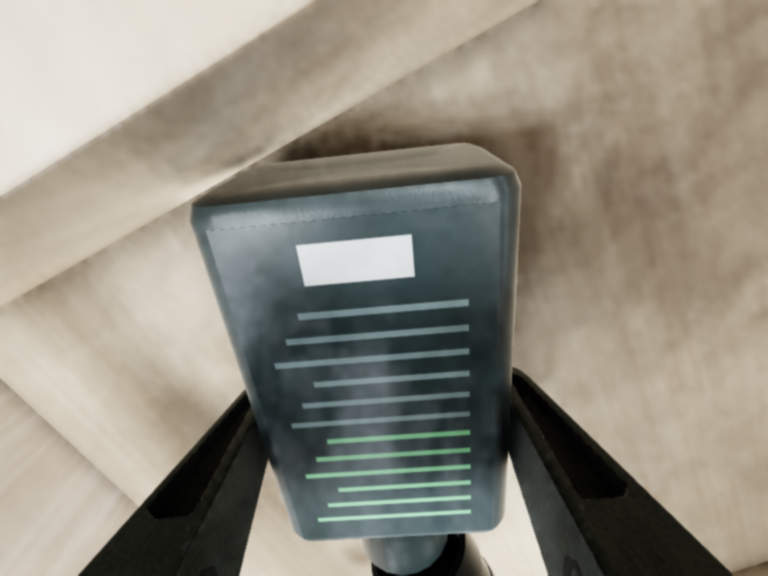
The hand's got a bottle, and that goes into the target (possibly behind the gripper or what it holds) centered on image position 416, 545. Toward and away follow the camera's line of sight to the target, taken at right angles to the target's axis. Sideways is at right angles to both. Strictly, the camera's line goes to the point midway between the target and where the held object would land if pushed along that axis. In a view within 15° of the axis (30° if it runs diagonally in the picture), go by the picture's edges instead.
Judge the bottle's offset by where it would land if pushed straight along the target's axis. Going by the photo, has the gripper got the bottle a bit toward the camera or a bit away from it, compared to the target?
A bit away from the camera, 1.8 mm.
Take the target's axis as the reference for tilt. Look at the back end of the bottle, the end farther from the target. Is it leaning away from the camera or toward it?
Toward it
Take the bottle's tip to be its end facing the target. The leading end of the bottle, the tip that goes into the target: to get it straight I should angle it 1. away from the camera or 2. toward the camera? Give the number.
2
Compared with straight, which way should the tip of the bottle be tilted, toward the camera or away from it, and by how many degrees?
Toward the camera, 14°
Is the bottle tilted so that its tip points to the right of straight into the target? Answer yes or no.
no
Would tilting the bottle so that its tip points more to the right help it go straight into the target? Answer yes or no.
yes
